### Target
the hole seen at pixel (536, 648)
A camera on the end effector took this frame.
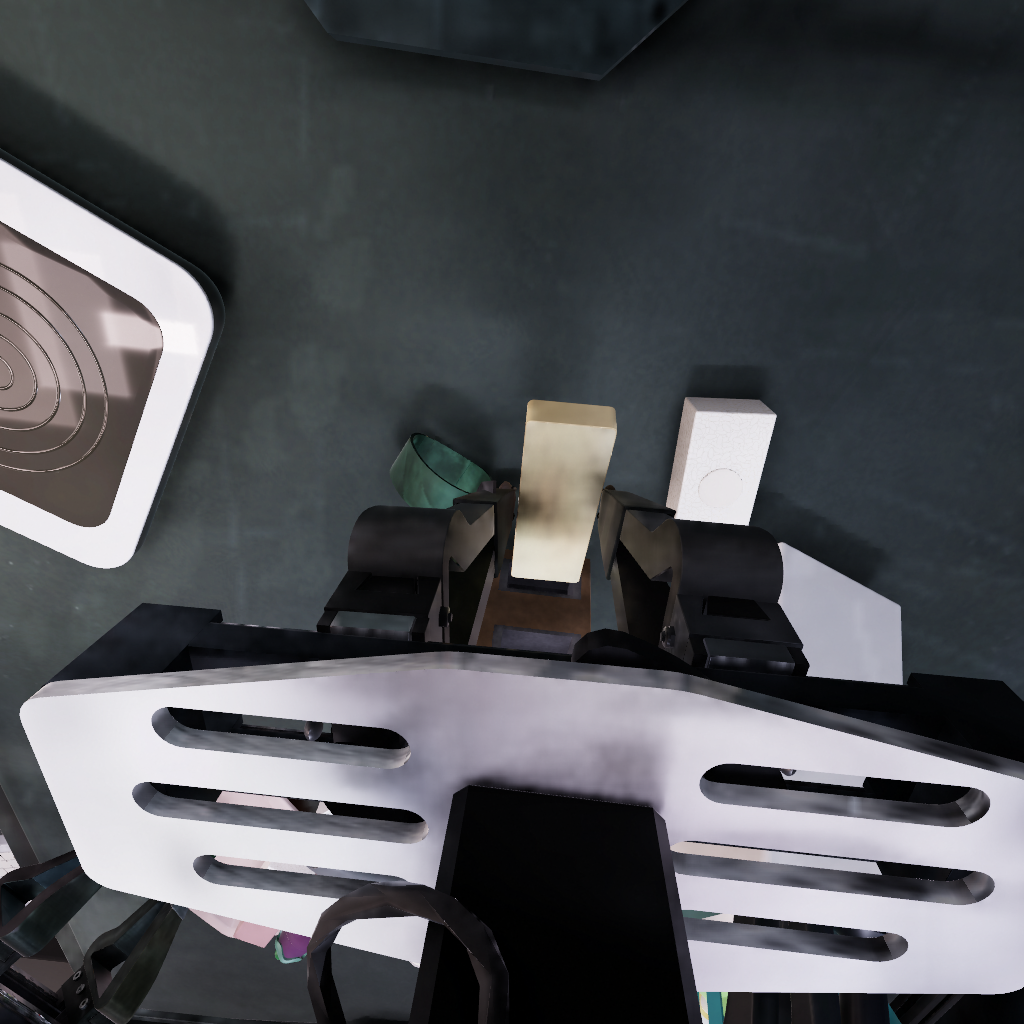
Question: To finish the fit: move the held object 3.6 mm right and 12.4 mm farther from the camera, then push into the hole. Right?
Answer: Not yet. That move goes the wrong way. Move the held object 3.6 mm right and 12.4 mm closer to the camera. Then guide it straight in.

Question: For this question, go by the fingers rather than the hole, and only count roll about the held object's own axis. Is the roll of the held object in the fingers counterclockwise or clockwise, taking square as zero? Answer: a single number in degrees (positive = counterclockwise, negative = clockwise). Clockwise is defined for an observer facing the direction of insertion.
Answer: 1.0

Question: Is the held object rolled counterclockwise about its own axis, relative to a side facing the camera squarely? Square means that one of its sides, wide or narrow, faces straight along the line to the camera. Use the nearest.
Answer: Yes

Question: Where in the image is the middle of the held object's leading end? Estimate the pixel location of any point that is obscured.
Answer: [545, 569]

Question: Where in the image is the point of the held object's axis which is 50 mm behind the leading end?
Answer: [561, 476]

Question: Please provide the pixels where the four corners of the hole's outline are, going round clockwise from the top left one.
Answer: [502, 628], [572, 637], [572, 668], [499, 660]

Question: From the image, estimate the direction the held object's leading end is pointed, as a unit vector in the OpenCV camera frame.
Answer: [-0.06, 0.66, 0.75]

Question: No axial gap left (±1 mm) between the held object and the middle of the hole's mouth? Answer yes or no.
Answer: No

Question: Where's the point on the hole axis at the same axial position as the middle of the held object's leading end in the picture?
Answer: [548, 598]

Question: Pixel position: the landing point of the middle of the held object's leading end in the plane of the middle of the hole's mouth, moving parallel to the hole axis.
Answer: [534, 620]

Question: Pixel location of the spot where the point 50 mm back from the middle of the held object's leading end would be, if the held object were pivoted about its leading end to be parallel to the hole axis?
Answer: [565, 477]
